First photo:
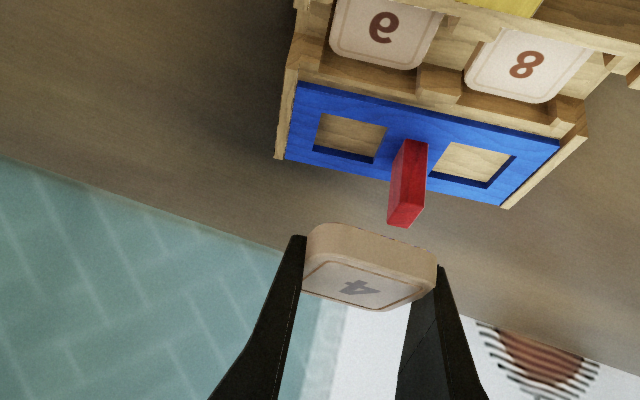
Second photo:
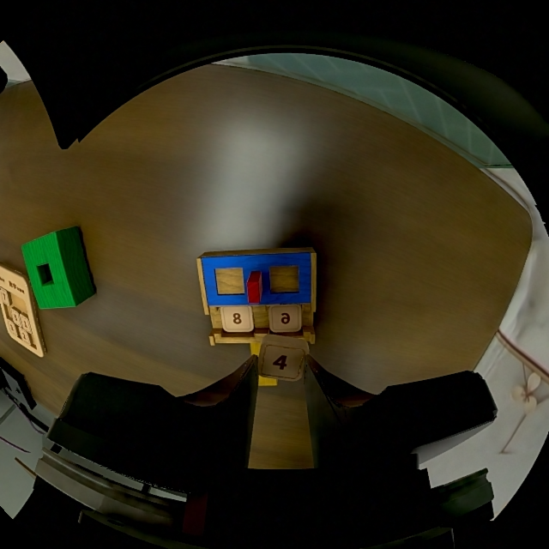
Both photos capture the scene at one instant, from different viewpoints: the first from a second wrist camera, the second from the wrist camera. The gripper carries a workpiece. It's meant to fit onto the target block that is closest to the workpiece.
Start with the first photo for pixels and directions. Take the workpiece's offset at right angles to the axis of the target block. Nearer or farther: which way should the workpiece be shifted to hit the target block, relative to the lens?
Nearer
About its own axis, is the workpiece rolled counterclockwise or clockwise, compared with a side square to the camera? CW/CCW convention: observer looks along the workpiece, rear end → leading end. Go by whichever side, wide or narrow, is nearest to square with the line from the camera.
Clockwise
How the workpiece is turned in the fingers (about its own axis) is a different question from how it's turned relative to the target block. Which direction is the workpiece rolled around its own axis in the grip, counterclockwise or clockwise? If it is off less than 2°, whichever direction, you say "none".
Clockwise
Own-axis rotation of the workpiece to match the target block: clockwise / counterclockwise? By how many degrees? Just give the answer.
13° counterclockwise
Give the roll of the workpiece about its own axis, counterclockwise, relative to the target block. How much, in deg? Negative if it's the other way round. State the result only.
-13
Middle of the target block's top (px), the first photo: [383, 28]
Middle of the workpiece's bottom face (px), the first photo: [359, 256]
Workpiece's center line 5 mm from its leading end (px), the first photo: [356, 277]
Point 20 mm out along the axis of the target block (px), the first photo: [376, 83]
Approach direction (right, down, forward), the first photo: [0.16, -0.86, 0.48]
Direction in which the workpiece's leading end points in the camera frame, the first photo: [0.16, -0.87, 0.47]
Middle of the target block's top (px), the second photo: [285, 318]
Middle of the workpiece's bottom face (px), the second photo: [282, 355]
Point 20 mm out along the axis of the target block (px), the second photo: [285, 330]
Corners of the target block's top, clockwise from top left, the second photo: [267, 303], [301, 302], [301, 331], [269, 332]
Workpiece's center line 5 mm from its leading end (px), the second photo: [282, 360]
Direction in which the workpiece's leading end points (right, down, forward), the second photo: [0.02, -0.30, 0.95]
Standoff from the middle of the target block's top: 64.1 mm
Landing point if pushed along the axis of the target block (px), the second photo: [281, 309]
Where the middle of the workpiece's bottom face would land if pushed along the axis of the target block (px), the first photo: [385, 53]
